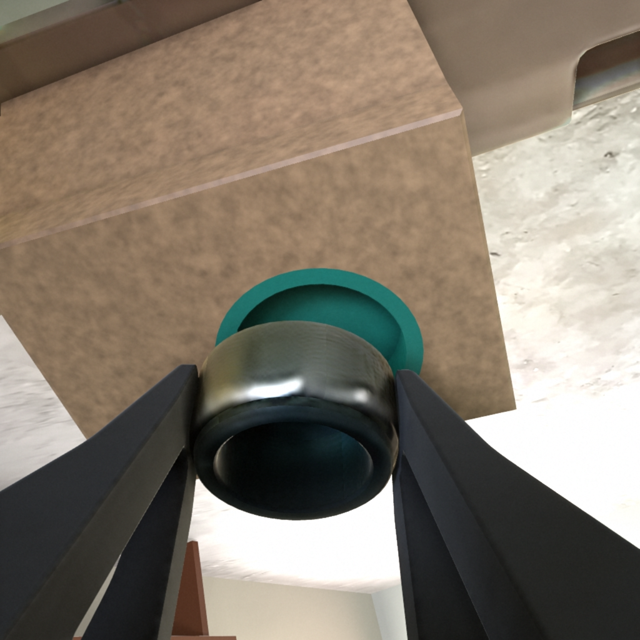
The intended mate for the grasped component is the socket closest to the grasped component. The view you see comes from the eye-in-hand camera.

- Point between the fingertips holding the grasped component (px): [296, 394]
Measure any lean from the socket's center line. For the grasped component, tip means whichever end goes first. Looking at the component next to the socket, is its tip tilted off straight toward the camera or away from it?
Its tip is tilted off toward the camera.
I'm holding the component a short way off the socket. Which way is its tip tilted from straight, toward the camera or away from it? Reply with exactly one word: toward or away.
toward
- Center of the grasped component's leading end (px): [297, 387]
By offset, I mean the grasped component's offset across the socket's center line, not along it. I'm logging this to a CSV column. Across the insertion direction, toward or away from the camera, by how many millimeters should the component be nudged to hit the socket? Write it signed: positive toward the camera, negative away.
-8.3
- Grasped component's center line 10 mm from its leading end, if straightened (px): [295, 425]
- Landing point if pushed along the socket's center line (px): [299, 326]
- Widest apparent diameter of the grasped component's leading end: 195 px
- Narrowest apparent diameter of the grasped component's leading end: 128 px
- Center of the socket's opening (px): [319, 358]
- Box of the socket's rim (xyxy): [232, 284, 406, 423]
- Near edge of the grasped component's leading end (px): [296, 316]
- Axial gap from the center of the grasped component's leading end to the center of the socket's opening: 19.5 mm
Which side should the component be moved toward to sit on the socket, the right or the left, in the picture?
right
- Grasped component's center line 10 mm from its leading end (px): [295, 431]
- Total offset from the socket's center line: 9.3 mm
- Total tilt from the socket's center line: 9 deg
